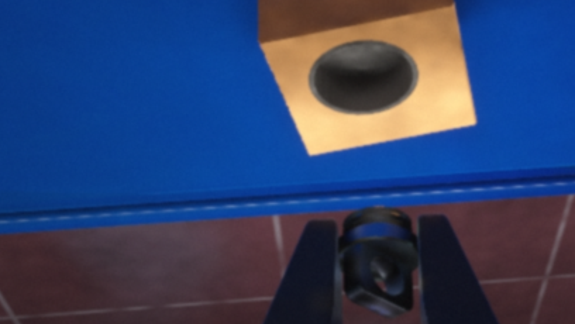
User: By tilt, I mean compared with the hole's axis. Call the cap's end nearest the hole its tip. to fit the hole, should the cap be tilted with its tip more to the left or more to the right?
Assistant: left
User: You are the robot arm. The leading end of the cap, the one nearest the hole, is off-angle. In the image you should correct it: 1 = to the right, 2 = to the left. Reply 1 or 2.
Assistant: 2
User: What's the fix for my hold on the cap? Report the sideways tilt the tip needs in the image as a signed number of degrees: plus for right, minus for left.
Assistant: -3°
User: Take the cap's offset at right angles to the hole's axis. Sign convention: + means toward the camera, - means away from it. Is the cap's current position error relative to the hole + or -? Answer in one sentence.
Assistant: The error is +.
